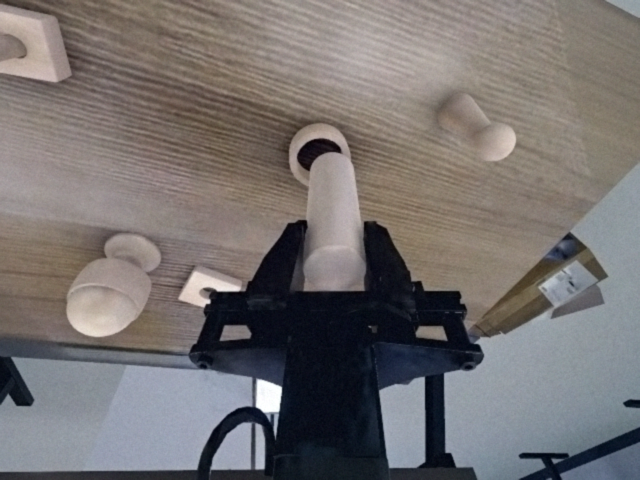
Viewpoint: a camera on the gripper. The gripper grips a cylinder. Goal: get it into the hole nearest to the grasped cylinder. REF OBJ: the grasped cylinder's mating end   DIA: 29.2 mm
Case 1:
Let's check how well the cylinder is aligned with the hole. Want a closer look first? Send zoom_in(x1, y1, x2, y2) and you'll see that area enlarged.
zoom_in(230, 90, 440, 300)
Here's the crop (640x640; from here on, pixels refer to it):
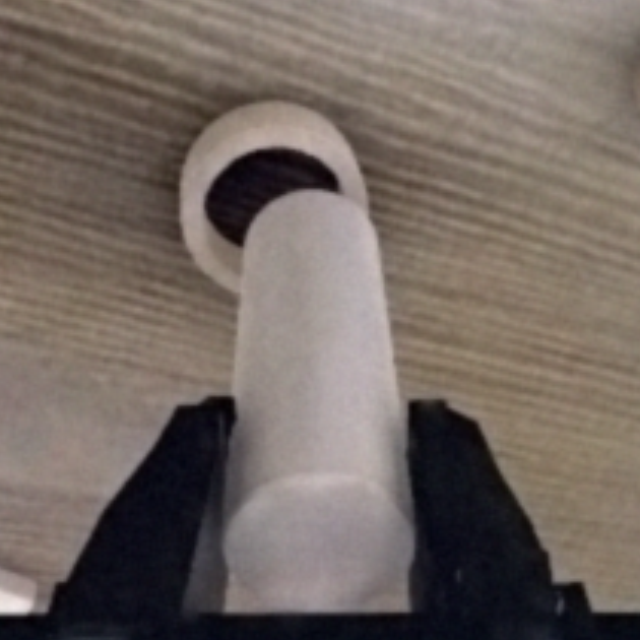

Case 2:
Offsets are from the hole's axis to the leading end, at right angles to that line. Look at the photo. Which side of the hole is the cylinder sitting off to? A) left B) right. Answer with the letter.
B

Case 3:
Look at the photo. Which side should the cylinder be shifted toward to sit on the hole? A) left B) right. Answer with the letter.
A

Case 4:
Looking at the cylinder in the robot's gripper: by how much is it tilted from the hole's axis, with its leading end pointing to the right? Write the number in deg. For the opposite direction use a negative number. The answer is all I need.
5.7

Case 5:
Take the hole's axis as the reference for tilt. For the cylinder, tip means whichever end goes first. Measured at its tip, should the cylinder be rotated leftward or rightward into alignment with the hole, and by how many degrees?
Leftward, 5.7°

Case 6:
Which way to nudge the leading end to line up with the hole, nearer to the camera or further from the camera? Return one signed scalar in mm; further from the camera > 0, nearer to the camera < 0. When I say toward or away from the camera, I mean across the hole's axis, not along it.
-7.5
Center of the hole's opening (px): (275, 219)
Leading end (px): (310, 251)
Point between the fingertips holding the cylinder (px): (317, 462)
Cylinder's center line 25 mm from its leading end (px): (312, 313)
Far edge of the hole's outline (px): (289, 282)
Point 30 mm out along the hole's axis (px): (288, 288)
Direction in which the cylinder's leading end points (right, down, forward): [0.02, -0.66, 0.76]
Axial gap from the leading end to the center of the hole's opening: 3.7 mm
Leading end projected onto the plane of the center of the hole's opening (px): (309, 243)
